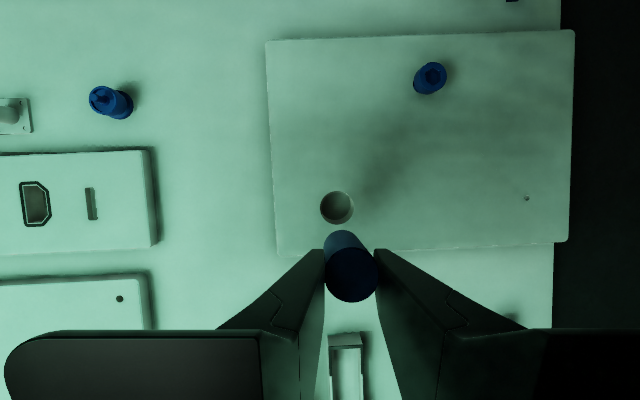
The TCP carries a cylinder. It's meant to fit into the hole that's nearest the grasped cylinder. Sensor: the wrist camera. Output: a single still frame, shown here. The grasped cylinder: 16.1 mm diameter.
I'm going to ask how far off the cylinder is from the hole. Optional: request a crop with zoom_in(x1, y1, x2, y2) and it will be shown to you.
zoom_in(260, 150, 430, 320)
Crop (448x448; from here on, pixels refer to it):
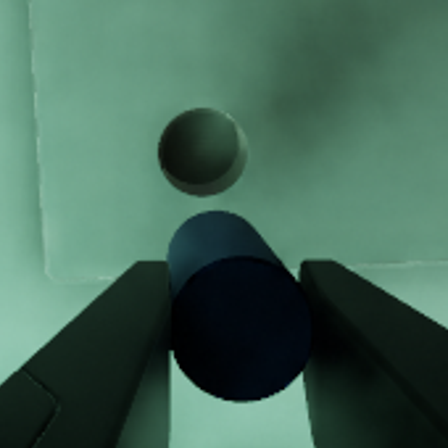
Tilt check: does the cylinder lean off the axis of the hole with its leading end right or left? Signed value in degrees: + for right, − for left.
2.1
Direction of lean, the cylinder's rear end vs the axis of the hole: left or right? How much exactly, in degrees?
Left, 2.1 degrees
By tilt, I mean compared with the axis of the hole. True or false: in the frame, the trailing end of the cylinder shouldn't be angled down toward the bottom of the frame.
False
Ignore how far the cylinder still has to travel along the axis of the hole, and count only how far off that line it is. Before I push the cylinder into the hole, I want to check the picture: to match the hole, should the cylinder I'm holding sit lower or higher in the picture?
higher
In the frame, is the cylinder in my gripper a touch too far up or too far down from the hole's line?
down
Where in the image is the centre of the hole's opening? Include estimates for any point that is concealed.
(203, 152)
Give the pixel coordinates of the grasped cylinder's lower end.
(216, 259)
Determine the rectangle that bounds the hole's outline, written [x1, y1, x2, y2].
[158, 108, 247, 196]
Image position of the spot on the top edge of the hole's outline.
(203, 107)
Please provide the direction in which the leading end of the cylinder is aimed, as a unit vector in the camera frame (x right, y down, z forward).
[0.01, -0.02, 1.00]
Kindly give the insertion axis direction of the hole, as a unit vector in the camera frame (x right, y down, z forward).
[-0.03, -0.11, 0.99]
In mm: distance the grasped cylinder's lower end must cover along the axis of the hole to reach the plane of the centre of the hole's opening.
Can't tell exactly when looking along the axis: probably 18 to 36 mm. A side view would help.
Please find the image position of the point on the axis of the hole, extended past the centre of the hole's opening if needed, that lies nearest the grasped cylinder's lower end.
(215, 172)
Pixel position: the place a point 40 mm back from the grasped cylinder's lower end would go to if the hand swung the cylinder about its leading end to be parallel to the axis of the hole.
(248, 341)
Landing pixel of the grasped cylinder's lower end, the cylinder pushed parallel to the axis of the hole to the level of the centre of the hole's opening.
(203, 227)
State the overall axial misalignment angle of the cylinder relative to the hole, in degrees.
5.5 degrees
